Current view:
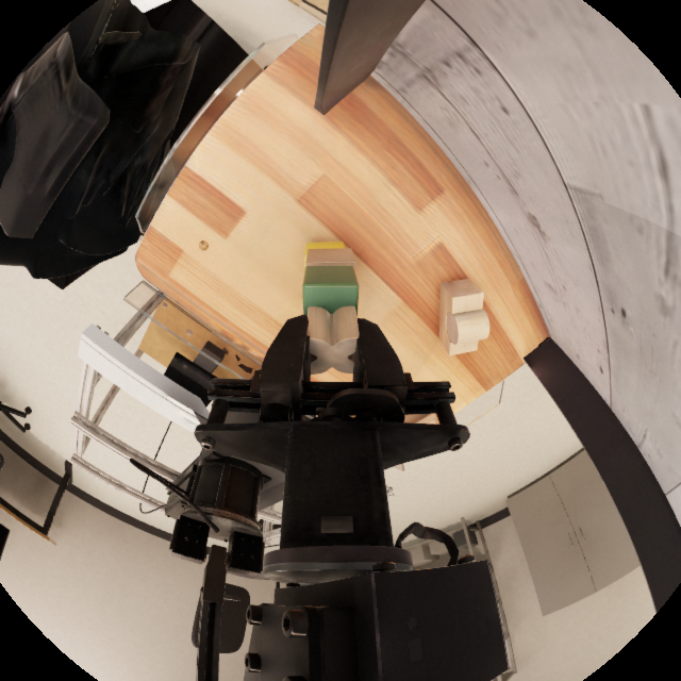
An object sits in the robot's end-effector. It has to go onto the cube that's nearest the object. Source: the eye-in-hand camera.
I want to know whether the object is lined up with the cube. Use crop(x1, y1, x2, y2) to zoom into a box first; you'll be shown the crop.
crop(250, 250, 390, 390)
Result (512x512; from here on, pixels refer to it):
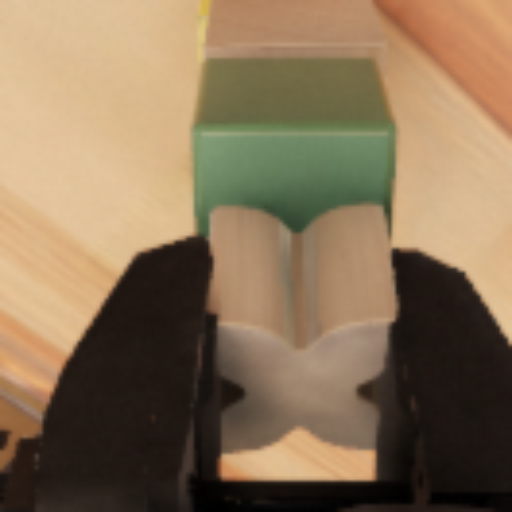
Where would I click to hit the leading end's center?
(296, 270)
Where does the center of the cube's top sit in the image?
(294, 218)
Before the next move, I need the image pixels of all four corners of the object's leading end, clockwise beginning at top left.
(206, 204), (384, 201), (377, 329), (216, 332)
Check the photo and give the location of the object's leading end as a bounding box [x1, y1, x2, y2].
[206, 201, 384, 332]
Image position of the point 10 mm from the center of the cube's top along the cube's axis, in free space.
(296, 254)
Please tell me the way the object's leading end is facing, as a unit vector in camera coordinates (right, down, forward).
[-0.04, -0.68, 0.73]
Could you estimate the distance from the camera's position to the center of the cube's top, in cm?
15.0 cm
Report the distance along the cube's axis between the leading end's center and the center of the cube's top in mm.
2.5 mm
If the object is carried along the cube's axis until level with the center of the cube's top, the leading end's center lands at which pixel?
(295, 261)
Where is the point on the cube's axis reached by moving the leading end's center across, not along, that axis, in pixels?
(294, 226)
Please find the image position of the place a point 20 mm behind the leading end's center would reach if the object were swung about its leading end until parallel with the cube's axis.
(300, 352)
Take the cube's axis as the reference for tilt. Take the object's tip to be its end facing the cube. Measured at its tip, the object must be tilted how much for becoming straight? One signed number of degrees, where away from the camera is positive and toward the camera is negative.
+8°
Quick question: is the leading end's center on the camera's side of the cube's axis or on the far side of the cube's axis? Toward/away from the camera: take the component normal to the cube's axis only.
far side
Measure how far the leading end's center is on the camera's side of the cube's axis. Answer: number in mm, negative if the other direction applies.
-7.2
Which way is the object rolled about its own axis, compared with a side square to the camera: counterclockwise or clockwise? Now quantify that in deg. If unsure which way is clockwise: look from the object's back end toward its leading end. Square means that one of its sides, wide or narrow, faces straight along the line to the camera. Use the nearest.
clockwise, 1°
